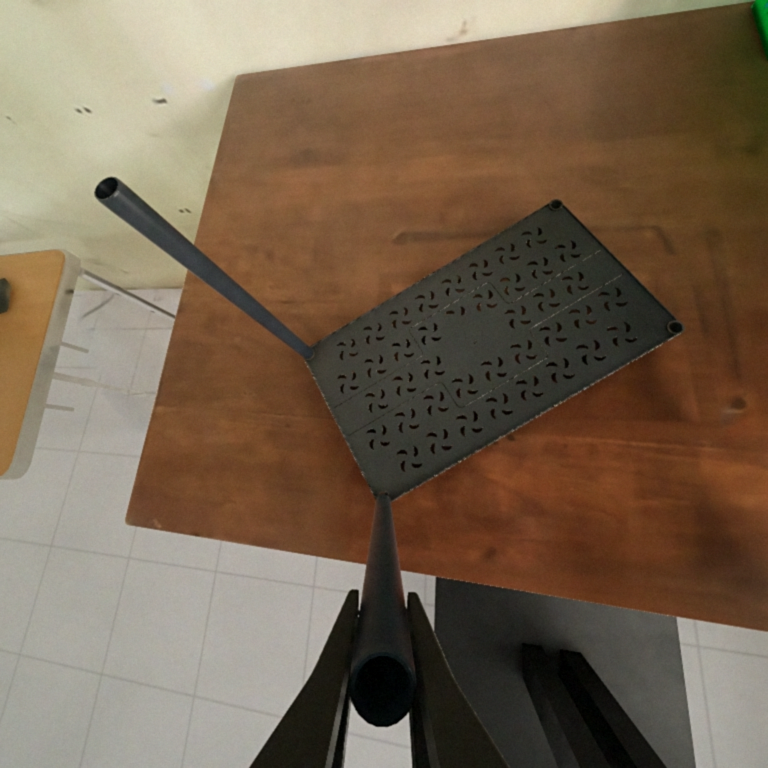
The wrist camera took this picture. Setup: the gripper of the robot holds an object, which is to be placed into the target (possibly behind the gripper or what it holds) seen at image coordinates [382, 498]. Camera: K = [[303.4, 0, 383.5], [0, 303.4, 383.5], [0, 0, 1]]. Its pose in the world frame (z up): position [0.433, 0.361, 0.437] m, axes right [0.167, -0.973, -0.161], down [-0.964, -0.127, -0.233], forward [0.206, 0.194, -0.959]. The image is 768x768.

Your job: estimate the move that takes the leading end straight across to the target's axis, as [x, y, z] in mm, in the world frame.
[0.5, 1.1, 0.0]
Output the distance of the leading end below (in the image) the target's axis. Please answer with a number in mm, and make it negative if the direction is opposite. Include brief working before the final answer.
Leading end at (383, 499), target at (382, 498)
Gap along the axis ≈ 3.4 mm
Pushed straight in, it lands at (383, 499)
Its miss has a component of 0.7 px down in the image
Scale that way ≈ 0.94 px/mm
Offset = 0.7 / 0.94 = 0.7 mm
=> 0.7
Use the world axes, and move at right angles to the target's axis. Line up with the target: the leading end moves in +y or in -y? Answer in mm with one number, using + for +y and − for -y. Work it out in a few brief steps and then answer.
Move right ≈ -1.0 mm, along [0.17, -0.99, 0.00]
Move down in the image ≈ -0.7 mm, along [-0.99, -0.17, 0.00]
y: -1.0 × -0.99 + -0.7 × -0.17 = 1.1 mm
=> 1.1
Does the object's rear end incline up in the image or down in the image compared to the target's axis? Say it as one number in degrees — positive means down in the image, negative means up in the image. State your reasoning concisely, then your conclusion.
Leading end at (383, 499)
50 mm back along its center line: (383, 507)
If it were straight, that would be at (374, 506)
The difference has a component of 1.3 px down in the image
At about 1.12 px/mm, that's 1.3 / 1.12 = 1.2 mm
Its rear end leans asin(1.2 / 50) = 1° that way, so its leading end points up in the image
=> 1
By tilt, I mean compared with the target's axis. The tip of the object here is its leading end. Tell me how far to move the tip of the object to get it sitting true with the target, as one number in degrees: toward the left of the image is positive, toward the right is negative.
-9°
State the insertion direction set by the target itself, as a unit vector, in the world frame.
[0.00, 0.00, -1.00]
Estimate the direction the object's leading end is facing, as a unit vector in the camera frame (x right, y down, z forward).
[0.00, 0.21, 0.98]
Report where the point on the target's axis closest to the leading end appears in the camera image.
(382, 498)
